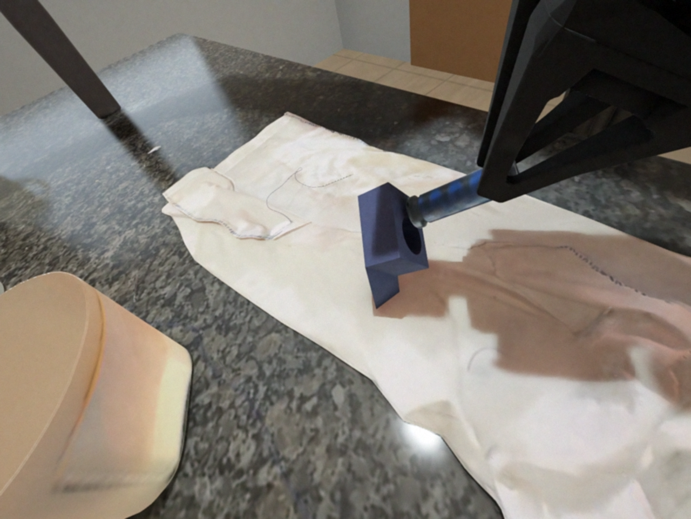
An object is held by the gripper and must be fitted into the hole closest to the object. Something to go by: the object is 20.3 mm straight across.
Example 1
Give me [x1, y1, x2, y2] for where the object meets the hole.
[380, 100, 580, 300]
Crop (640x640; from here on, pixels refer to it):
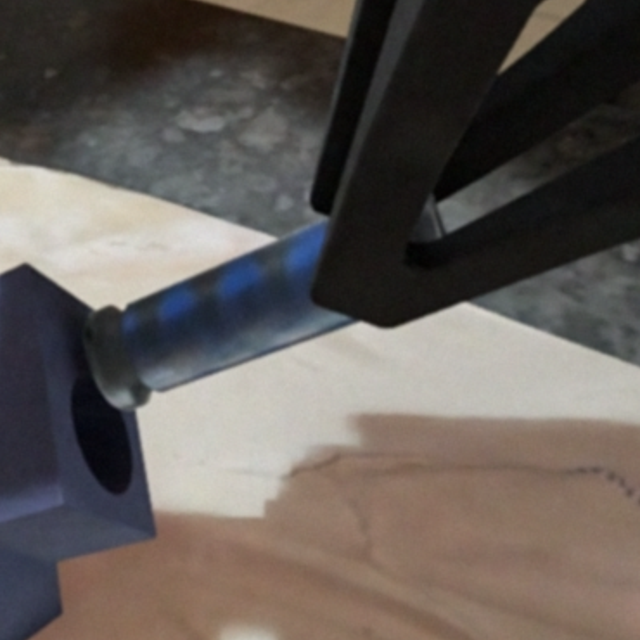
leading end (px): (108,362)
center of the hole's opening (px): (103,433)
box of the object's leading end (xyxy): [81, 312, 133, 412]
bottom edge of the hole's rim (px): (123,494)
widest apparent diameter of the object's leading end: 106 px
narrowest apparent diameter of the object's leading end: 40 px
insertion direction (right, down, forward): [-0.77, 0.24, 0.59]
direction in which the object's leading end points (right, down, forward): [-0.76, 0.26, 0.59]
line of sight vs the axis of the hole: 67°
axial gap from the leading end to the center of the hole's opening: 0.28 cm
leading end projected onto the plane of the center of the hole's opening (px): (95,367)
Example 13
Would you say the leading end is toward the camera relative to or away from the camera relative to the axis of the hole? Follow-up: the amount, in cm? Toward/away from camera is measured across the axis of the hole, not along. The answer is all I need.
away, 0.67 cm
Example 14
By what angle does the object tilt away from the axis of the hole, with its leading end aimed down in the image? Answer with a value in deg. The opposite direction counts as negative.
1
